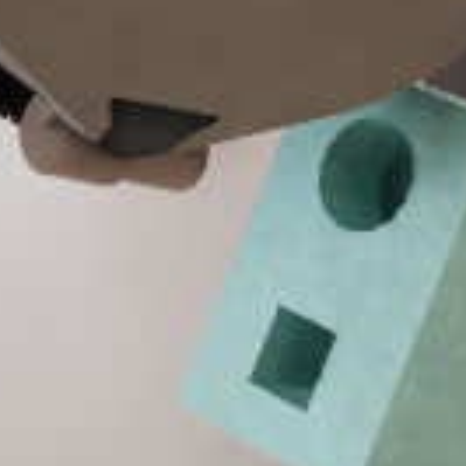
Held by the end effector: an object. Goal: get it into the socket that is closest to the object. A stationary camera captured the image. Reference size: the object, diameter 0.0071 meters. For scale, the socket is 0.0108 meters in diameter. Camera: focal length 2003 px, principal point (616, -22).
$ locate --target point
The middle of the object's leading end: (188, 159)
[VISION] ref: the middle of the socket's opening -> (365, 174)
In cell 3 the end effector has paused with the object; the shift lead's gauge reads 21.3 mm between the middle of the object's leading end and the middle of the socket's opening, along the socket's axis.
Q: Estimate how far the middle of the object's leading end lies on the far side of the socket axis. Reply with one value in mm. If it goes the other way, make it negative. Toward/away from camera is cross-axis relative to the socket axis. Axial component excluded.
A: 1.8
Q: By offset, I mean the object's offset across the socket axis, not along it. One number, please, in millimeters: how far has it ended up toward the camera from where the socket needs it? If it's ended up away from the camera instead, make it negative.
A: -1.8 mm
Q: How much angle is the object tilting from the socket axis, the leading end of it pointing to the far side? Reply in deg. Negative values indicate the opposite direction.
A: -1
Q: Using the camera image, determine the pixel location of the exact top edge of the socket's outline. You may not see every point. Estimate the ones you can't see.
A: (382, 117)
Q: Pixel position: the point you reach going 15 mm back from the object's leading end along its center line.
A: (56, 130)
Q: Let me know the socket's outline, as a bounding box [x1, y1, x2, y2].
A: [318, 117, 414, 232]
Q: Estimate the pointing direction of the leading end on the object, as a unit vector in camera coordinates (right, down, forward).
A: [0.51, 0.23, 0.83]
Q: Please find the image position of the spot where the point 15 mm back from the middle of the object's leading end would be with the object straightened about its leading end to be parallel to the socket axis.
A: (59, 125)
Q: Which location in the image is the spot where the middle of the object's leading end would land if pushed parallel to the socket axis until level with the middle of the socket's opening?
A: (341, 200)
